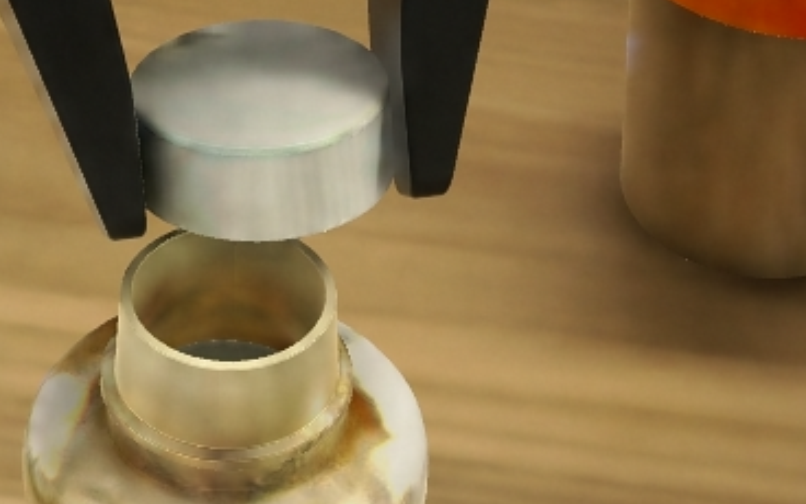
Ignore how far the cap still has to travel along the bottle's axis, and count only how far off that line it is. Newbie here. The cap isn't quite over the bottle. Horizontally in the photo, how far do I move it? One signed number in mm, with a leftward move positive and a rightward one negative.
+2.9 mm
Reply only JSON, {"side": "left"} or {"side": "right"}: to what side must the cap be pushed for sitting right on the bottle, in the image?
{"side": "left"}
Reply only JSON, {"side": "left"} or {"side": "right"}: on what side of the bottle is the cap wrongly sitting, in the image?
{"side": "right"}
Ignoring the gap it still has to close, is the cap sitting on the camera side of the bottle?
No
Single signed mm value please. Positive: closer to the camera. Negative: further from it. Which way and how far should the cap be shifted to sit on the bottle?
14.1
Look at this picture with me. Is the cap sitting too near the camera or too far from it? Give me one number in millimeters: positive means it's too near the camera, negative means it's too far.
-14.1 mm
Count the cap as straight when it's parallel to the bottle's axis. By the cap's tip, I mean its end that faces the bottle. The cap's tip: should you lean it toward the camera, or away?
away
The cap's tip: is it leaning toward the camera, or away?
toward
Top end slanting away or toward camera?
away
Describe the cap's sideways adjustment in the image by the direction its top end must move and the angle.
Right, 3°
